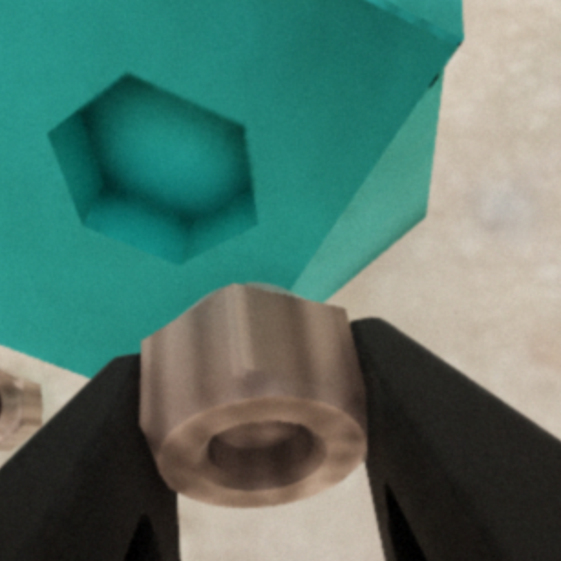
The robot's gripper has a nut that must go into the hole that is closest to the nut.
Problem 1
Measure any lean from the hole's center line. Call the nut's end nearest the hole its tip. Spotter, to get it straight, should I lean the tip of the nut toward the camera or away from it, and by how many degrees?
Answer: Toward the camera, 5°
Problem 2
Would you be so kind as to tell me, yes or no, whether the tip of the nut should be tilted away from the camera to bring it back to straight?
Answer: No
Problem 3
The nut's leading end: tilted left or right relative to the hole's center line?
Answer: Left
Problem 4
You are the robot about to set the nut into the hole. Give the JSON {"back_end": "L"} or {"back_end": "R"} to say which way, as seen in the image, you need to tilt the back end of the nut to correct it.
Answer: {"back_end": "L"}
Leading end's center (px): x=246, y=327
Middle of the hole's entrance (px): x=155, y=180
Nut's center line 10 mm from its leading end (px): x=255, y=407
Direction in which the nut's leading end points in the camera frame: [-0.08, -0.74, 0.66]
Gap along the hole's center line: 20 mm
